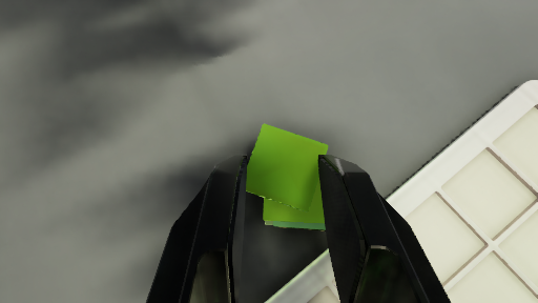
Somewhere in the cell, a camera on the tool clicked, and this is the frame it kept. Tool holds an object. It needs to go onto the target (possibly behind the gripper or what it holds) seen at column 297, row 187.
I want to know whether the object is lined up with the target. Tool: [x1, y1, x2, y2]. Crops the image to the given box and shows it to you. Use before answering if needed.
[180, 40, 380, 240]
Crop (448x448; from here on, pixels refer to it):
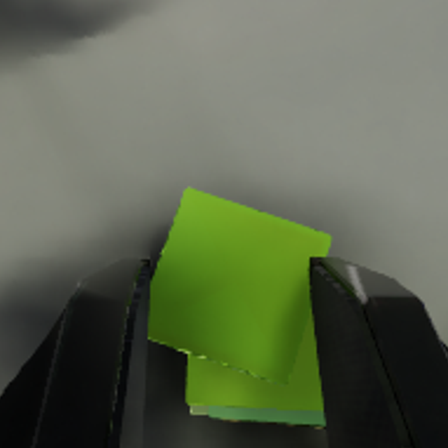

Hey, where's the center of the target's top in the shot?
[263, 331]

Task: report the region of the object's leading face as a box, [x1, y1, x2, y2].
[133, 191, 329, 387]

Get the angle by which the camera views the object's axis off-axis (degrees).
11

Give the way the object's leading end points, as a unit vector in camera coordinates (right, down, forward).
[-0.03, 0.23, 0.97]

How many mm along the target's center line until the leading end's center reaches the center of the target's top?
Unclear from nearly end-on: probably 3 to 16 mm. A look from the side would help.

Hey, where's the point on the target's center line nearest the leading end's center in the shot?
[263, 326]

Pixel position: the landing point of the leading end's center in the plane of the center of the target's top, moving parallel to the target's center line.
[234, 292]

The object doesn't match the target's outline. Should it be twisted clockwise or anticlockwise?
anticlockwise

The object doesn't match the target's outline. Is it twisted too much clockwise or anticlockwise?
clockwise

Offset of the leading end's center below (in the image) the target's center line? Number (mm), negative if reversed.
-7.0

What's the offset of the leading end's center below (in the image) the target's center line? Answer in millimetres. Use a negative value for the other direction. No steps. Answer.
-7.0

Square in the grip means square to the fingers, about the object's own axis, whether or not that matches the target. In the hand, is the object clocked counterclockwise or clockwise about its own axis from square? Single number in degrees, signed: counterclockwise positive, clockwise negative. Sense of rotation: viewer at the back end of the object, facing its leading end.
-17

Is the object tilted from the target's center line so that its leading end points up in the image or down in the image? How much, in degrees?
Can't tell exactly from this view: somewhere between 26 degrees up and 5 degrees down. A closer look or another angle would help.

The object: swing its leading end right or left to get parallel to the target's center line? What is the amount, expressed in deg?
Hard to tell from this view: probably between 18 degrees left and 13 degrees right. A closer look or another angle would help.
